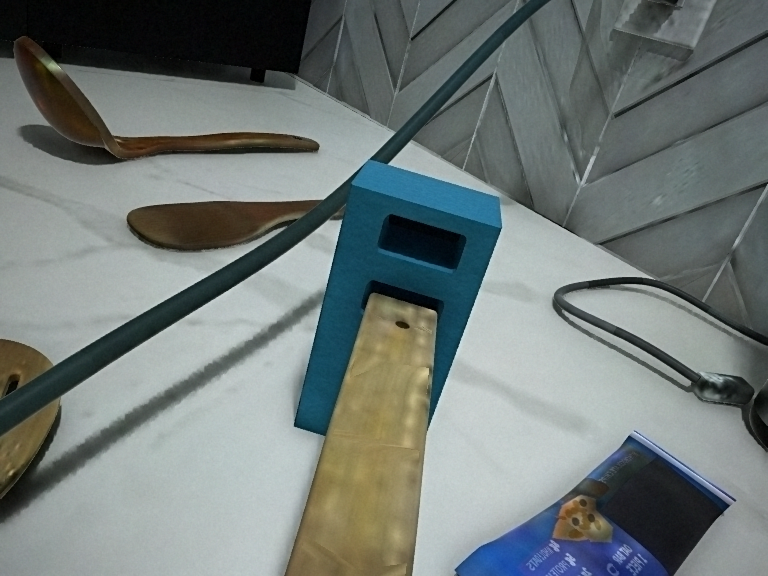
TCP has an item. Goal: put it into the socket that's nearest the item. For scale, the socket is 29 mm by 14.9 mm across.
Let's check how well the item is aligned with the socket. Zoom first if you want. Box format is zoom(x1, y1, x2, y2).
zoom(300, 250, 550, 500)
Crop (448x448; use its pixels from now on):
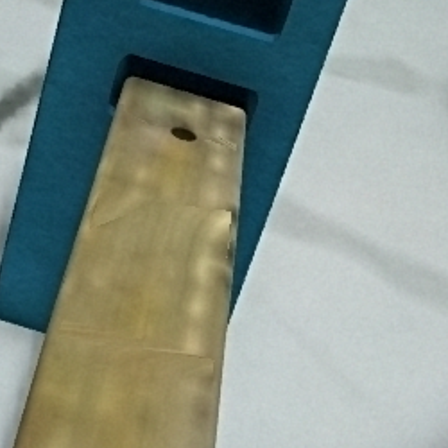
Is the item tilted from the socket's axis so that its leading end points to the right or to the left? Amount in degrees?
left, 1°
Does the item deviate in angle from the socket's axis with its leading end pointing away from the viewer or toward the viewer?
away
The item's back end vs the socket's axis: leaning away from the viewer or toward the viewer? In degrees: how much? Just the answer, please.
toward, 2°
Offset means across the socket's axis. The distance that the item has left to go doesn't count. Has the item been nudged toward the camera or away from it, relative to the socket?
Toward it
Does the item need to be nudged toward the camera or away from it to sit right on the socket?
Away from it
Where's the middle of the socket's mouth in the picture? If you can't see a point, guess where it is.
(181, 103)
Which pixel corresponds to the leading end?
(181, 110)
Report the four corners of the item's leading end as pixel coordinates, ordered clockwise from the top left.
(128, 71), (247, 107), (232, 149), (116, 114)
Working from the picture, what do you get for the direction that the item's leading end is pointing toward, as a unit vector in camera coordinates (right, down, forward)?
[0.12, -0.40, 0.91]
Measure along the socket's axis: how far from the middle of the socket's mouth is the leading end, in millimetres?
7 mm
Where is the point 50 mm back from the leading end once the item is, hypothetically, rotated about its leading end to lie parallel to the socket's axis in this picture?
(142, 258)
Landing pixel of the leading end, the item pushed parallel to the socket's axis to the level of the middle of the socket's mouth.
(185, 94)
